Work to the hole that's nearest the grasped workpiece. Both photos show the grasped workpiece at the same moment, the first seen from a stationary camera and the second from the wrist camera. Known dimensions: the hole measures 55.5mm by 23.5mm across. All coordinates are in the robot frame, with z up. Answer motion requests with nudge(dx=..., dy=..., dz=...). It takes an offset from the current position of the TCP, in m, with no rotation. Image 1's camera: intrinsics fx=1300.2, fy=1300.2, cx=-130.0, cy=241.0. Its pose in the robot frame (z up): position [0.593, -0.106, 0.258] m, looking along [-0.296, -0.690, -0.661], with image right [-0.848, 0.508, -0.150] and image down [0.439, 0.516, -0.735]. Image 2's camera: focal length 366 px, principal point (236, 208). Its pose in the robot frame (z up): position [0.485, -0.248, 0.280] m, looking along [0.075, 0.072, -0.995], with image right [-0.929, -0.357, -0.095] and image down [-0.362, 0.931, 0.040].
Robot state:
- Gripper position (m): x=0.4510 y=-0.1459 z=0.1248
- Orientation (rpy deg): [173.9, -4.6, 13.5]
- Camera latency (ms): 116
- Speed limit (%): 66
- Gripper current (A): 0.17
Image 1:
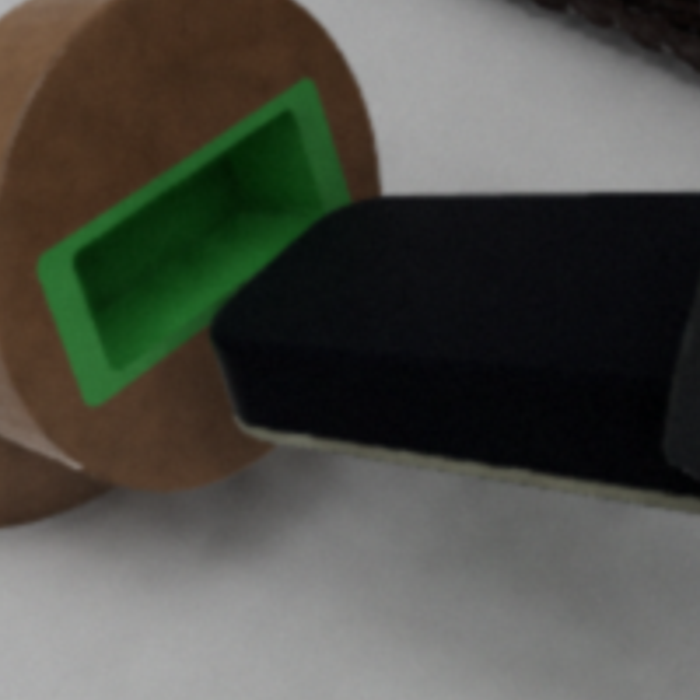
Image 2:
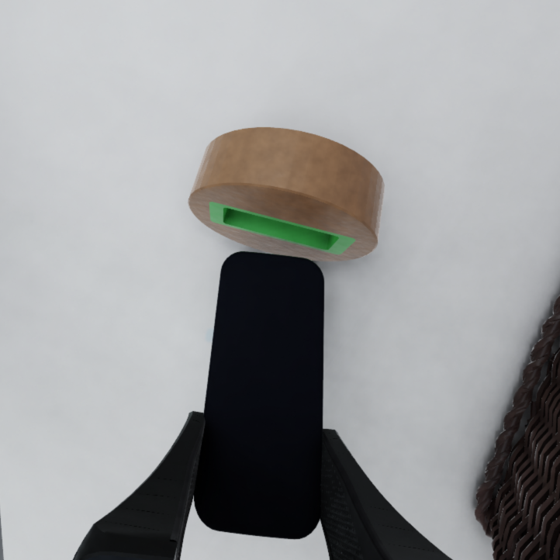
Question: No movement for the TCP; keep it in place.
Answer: nudge(dx=0.0000, dy=0.0000, dz=0.0000)

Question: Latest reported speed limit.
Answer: 66%
